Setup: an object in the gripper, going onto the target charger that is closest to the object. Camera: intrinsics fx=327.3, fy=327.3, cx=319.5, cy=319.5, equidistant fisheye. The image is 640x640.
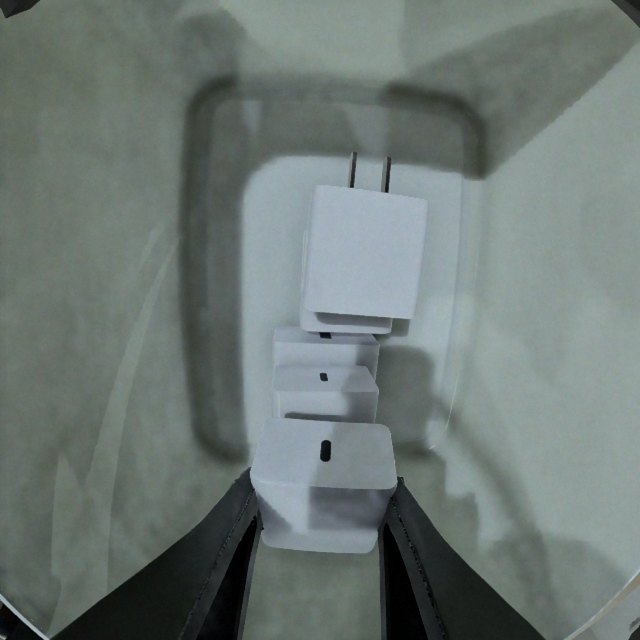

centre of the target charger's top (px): (324, 440)
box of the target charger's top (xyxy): [273, 391, 378, 480]
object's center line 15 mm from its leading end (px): (321, 497)
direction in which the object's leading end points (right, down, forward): [0.06, -0.42, 0.90]
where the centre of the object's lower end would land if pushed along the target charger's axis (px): (321, 441)
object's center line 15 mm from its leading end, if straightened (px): (328, 491)
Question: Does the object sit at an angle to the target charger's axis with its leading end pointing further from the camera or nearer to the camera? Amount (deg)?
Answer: 10 degrees nearer
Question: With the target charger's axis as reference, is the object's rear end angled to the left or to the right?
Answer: left
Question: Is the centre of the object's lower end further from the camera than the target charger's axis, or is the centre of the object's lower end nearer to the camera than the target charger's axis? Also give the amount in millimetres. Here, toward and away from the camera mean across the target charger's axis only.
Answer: 0 mm
